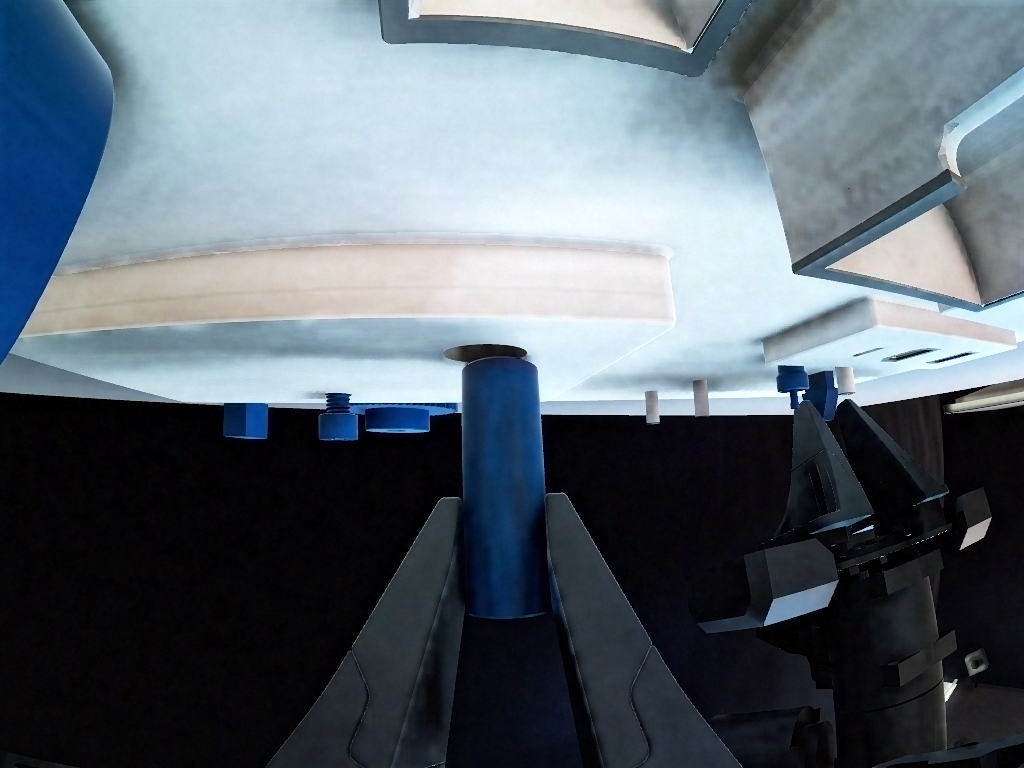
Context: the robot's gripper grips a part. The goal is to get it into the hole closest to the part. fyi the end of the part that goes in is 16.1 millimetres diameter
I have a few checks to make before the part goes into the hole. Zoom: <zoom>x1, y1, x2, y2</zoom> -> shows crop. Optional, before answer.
<zoom>300, 240, 700, 640</zoom>
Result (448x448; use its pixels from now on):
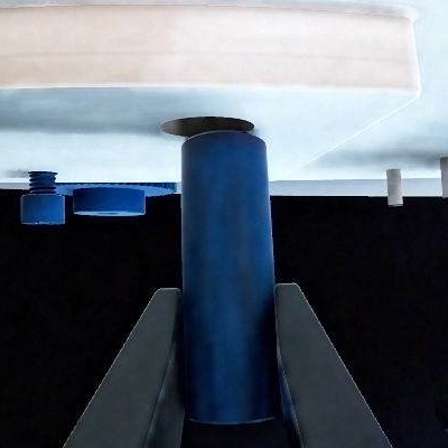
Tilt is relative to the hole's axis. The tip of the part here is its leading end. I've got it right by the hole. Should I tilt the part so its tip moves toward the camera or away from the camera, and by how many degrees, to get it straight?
Tip toward the camera, 11°
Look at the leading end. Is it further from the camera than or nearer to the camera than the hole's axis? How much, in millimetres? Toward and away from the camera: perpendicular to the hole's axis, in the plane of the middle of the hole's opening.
5 mm further
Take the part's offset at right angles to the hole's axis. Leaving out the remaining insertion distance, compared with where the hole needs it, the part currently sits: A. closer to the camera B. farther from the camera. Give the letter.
B
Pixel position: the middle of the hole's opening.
(206, 128)
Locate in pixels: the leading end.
(223, 146)
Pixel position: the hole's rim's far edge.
(207, 137)
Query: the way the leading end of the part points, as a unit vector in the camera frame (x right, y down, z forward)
[-0.04, -0.94, 0.34]
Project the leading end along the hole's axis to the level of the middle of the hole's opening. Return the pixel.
(223, 133)
